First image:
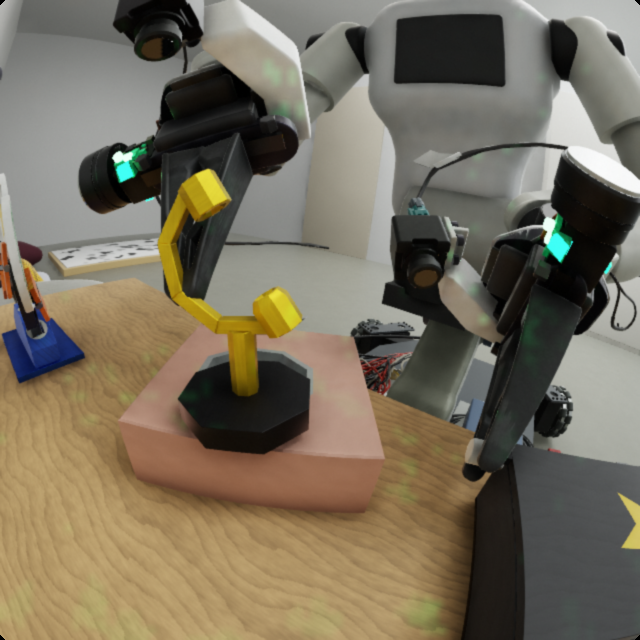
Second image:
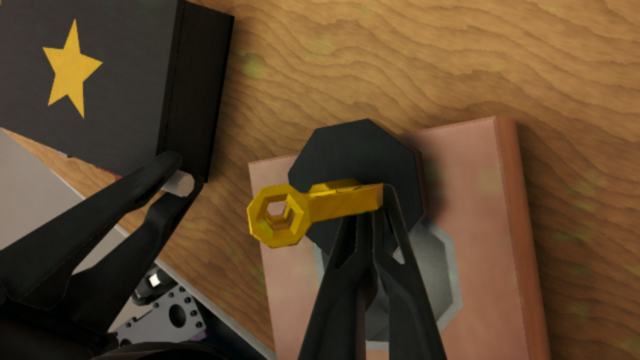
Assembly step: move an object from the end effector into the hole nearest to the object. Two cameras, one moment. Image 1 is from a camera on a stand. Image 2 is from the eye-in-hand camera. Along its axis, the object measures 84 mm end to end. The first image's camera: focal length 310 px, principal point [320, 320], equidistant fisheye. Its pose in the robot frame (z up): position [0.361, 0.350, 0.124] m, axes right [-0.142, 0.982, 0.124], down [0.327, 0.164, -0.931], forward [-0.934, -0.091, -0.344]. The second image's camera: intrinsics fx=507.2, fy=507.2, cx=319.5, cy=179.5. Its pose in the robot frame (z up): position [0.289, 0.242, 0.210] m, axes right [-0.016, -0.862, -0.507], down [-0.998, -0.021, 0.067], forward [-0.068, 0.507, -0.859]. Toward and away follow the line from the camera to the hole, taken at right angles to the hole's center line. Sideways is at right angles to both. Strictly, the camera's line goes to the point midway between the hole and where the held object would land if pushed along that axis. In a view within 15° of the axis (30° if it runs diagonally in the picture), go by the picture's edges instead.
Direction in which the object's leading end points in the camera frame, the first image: [-0.04, 0.94, 0.34]
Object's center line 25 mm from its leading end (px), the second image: [332, 196]
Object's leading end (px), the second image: [361, 189]
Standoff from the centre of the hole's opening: 1.8 mm
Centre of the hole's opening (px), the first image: [255, 374]
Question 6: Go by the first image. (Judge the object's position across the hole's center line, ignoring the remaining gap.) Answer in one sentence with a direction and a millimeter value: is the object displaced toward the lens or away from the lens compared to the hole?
It is displaced 30.5 mm toward the lens.
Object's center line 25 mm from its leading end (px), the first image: [242, 351]
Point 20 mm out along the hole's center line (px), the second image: [357, 289]
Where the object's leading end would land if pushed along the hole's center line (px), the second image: [364, 189]
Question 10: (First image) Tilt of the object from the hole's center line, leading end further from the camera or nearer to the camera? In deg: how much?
Nearer, 2°
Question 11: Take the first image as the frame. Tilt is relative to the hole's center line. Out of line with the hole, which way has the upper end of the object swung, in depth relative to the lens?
Away from the lens
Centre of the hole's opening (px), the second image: [382, 275]
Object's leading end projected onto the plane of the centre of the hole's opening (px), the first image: [247, 415]
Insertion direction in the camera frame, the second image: [0.51, -0.07, 0.86]
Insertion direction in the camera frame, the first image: [-0.12, 0.93, 0.34]
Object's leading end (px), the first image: [247, 411]
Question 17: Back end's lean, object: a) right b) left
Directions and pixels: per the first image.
b
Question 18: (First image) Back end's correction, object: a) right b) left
a
